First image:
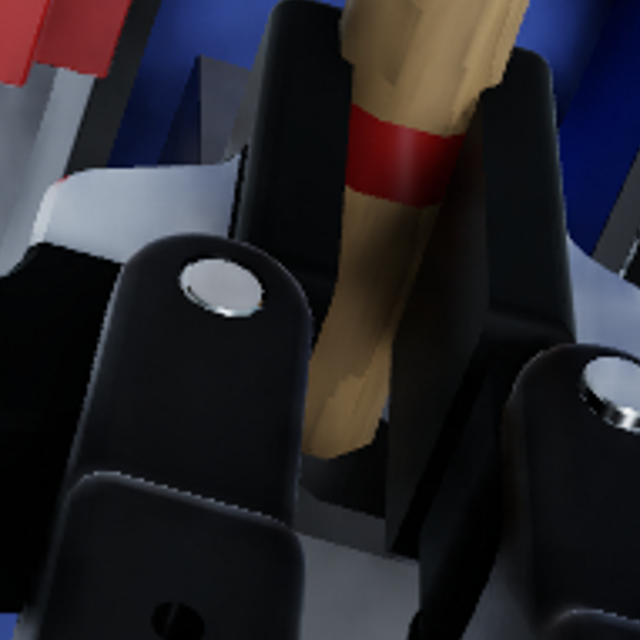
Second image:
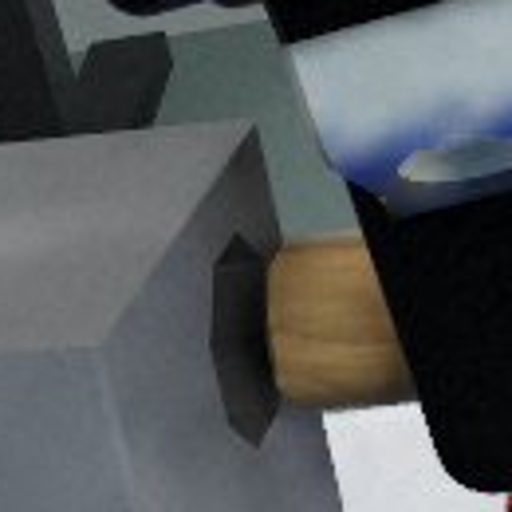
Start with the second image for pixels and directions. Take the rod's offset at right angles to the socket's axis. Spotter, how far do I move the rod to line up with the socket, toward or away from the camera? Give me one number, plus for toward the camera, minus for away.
+5.0 mm

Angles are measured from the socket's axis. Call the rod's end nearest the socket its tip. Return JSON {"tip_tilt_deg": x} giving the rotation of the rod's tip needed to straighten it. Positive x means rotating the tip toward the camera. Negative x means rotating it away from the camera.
{"tip_tilt_deg": -3}

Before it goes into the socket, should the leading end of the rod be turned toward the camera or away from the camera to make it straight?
away

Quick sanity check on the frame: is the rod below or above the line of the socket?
Above

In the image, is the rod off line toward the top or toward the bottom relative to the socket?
Toward the top

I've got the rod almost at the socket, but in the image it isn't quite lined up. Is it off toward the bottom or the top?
top
